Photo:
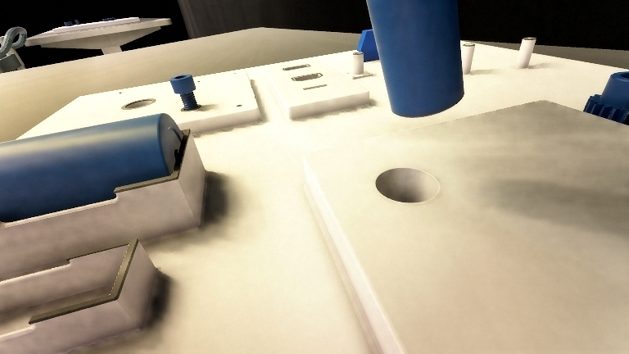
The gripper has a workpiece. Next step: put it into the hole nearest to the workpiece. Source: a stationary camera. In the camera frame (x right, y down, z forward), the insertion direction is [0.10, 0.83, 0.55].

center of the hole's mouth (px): [406, 183]
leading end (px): [426, 102]
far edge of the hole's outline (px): [408, 167]
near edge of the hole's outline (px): [404, 202]
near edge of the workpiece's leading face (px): [425, 117]
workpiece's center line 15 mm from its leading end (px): [415, 36]
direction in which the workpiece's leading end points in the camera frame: [0.35, 0.78, 0.52]
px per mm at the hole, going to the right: 3.7
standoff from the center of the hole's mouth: 23.1 mm
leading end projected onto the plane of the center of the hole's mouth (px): [416, 182]

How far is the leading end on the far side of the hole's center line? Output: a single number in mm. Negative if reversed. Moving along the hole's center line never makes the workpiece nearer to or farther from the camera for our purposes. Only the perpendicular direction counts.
1.2

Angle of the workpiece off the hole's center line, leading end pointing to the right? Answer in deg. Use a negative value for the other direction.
14

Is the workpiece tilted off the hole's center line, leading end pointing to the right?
yes
